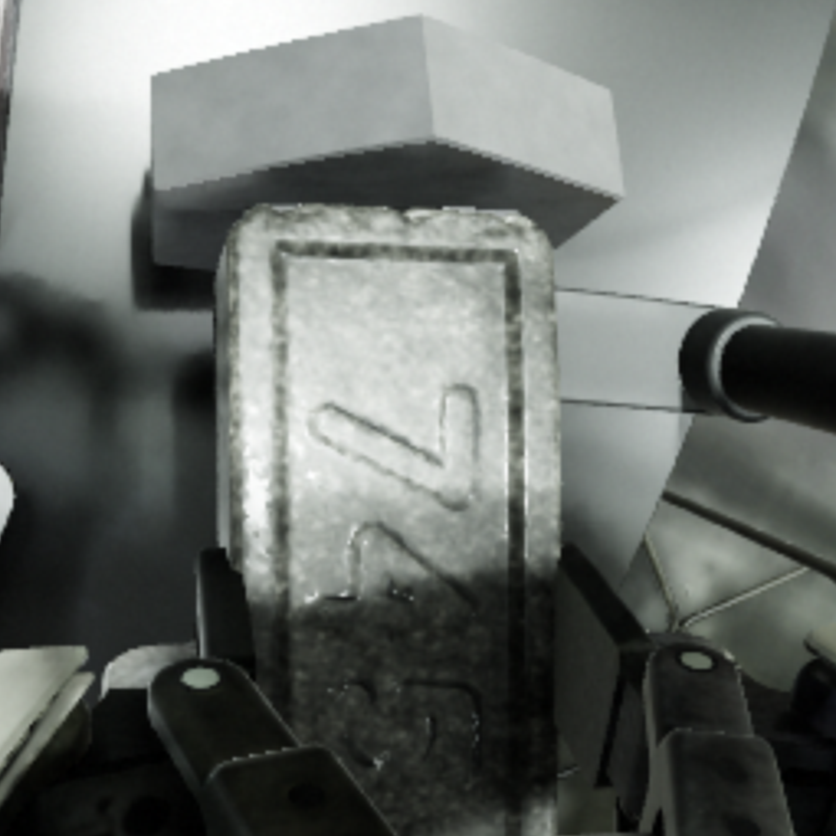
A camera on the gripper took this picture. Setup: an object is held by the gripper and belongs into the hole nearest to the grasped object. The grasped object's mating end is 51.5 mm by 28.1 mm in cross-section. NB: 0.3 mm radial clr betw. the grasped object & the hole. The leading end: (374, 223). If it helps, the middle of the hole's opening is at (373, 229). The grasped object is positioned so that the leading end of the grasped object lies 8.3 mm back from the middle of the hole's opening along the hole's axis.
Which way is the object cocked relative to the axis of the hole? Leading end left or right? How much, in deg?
right, 1°
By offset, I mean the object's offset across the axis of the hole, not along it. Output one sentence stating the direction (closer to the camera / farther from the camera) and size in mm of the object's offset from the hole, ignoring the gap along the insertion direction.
The object is 32 mm closer to the camera.
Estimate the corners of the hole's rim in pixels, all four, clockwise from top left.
(242, 206), (527, 211), (482, 252), (231, 250)
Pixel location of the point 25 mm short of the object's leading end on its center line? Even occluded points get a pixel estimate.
(381, 376)
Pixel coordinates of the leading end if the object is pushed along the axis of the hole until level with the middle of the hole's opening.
(370, 175)
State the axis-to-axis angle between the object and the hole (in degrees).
1°
